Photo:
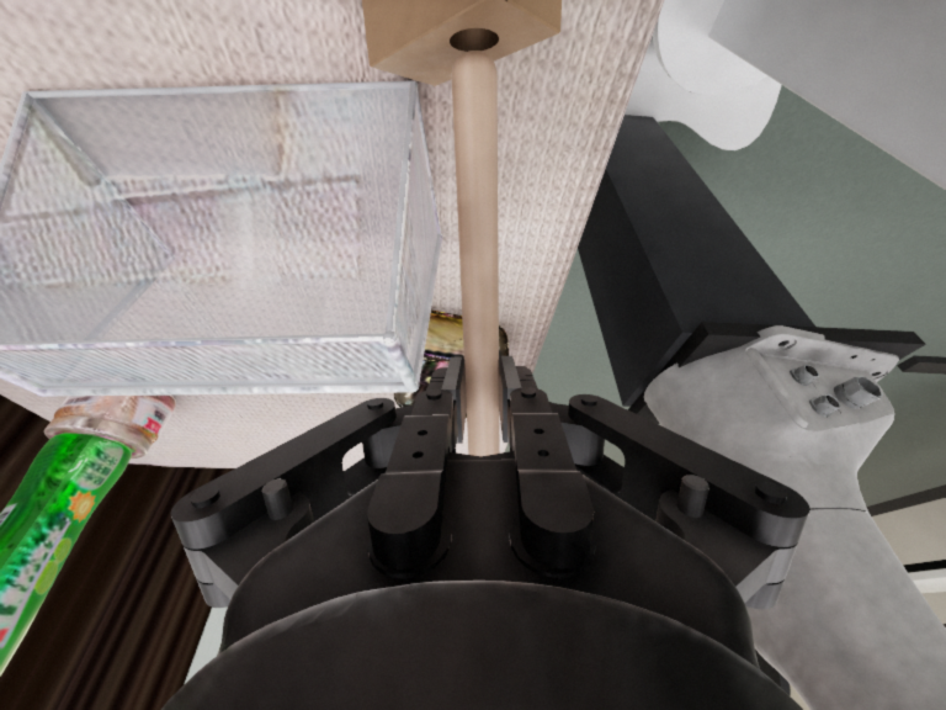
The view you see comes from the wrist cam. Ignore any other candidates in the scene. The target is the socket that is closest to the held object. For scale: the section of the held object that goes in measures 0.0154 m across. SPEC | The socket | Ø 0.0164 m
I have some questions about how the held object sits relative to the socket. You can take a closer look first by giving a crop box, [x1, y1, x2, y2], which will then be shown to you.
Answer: [370, 0, 610, 240]
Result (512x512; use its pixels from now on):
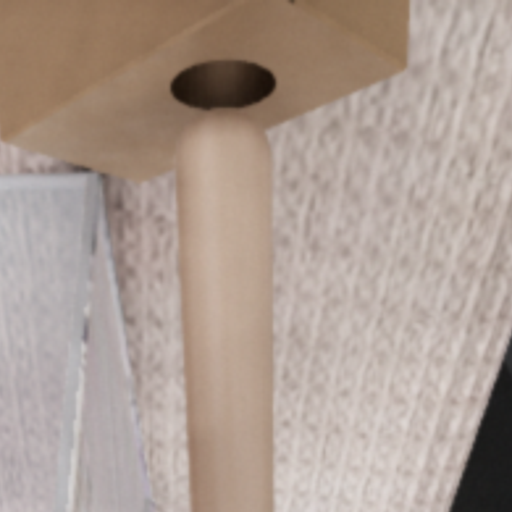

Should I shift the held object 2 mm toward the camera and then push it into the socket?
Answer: Not yet. That move goes the wrong way. Shift the held object 2 mm away from the camera. Then push it straight in.

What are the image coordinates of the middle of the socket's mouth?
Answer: (223, 86)

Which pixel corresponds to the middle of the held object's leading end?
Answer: (221, 119)

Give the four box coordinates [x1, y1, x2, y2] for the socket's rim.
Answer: [170, 59, 275, 110]

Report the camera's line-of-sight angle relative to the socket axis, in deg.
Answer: 69°

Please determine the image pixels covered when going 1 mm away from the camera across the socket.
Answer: 3.0

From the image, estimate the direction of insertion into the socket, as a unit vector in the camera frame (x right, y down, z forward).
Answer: [-0.04, -0.94, -0.35]

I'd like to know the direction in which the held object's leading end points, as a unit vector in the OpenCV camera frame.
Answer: [-0.03, -0.94, -0.33]

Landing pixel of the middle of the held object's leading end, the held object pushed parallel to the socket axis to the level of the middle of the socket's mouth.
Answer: (220, 80)

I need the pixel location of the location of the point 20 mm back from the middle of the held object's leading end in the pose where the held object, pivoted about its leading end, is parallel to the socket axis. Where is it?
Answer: (226, 268)

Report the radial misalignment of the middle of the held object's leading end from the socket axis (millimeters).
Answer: 2 mm
